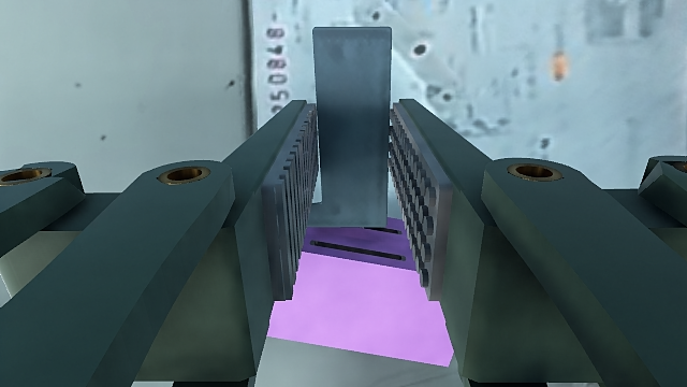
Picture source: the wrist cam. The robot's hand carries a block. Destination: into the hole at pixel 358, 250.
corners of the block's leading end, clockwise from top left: (306, 224), (385, 226), (386, 229), (305, 227)
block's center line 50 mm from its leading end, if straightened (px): (372, 83)
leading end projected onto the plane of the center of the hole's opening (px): (344, 237)
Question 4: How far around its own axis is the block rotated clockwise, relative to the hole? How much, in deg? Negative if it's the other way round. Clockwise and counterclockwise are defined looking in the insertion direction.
-3
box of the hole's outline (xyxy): [313, 240, 401, 260]
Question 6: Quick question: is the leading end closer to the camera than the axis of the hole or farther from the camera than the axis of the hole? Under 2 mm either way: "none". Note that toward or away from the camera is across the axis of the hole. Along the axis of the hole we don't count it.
farther
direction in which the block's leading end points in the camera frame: [-0.02, 0.92, 0.40]
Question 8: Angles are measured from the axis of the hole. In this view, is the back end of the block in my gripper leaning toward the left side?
Yes
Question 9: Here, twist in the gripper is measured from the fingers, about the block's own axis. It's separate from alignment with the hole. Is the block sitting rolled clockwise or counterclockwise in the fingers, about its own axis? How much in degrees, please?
0 degrees
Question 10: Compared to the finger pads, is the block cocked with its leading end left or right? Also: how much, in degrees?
left, 2 degrees
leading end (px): (345, 227)
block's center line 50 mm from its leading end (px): (349, 80)
